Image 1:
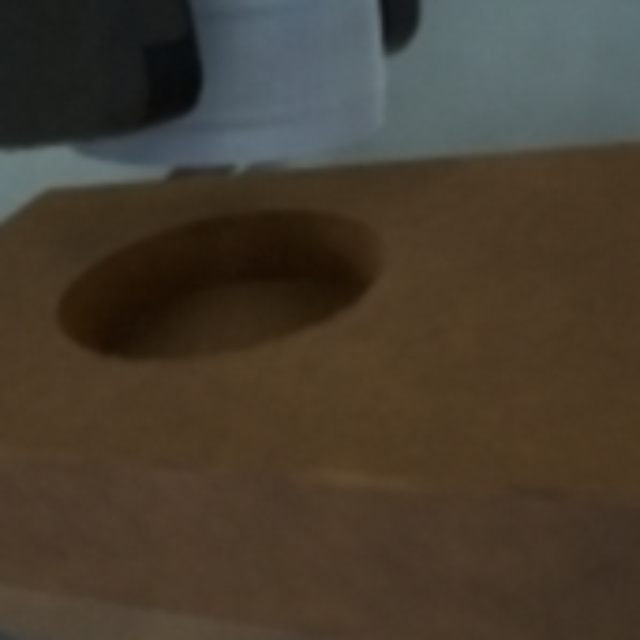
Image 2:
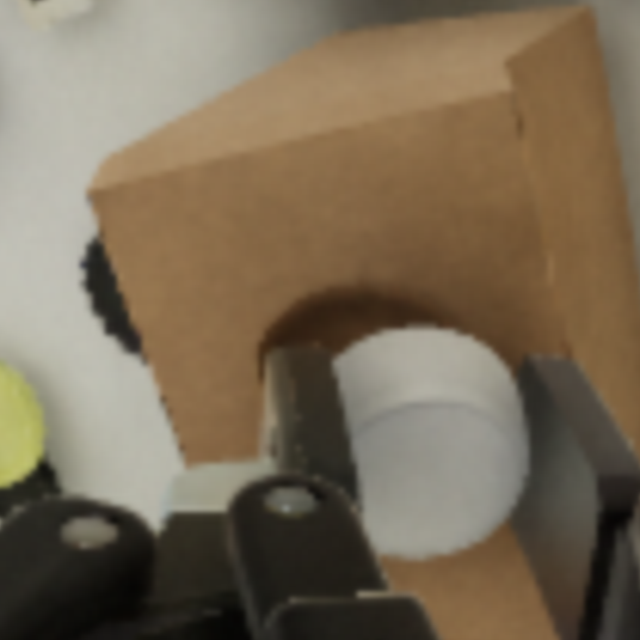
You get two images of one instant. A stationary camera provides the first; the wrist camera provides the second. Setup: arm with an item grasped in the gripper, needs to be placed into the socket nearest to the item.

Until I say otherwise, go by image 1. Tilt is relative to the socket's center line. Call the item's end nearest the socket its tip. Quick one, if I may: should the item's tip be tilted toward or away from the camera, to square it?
Away
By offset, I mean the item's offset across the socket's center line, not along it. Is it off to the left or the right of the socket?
right
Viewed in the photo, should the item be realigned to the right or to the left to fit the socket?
Left
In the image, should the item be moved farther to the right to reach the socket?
No
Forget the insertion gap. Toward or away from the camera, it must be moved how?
Toward the camera
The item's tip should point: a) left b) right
b
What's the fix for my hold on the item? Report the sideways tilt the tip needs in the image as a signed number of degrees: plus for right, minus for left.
8.2°
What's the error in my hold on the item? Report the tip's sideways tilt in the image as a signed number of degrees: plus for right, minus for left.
-8.2°
